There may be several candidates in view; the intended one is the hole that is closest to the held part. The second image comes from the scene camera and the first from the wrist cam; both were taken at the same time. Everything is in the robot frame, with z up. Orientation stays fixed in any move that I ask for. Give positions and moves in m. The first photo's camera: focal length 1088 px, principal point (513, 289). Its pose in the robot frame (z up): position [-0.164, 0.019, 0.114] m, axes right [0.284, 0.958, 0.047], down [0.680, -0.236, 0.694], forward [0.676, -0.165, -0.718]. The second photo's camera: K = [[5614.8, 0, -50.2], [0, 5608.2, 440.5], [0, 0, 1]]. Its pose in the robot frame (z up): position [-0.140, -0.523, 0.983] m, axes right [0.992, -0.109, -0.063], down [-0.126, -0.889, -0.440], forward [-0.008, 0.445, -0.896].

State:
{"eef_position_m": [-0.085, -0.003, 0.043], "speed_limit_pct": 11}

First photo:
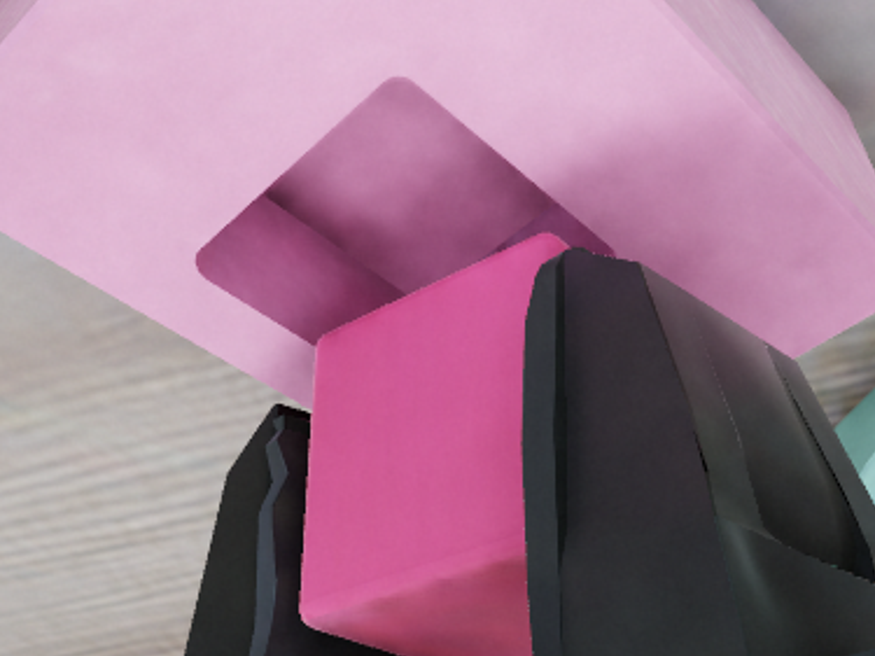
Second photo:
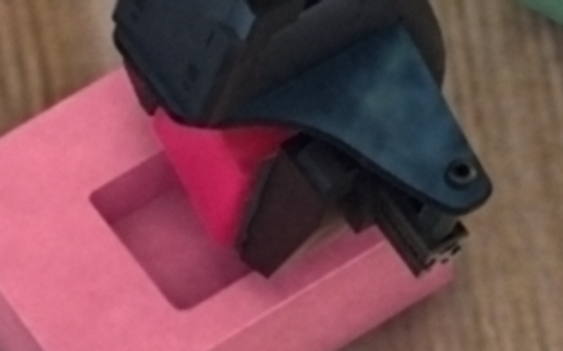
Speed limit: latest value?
11%
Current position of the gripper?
[-0.085, -0.003, 0.043]
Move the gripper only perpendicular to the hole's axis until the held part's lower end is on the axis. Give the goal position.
[-0.096, -0.010, 0.043]
